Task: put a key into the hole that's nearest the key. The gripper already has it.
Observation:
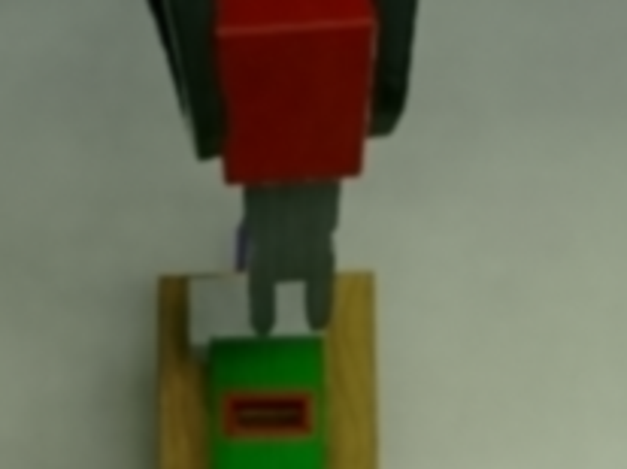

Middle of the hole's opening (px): [267, 414]
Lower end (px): [289, 329]
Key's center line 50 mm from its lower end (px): [292, 21]
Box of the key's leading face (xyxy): [253, 320, 326, 338]
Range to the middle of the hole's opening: 20.1 cm
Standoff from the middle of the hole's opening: 37.2 mm
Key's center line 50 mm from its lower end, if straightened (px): [297, 111]
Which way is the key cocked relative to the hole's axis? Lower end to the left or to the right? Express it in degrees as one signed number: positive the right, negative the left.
1
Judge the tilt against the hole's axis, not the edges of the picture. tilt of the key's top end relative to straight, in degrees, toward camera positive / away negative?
-17°
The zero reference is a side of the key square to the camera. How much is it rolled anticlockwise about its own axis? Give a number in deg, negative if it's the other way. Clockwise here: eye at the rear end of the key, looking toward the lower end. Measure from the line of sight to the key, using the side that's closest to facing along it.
5
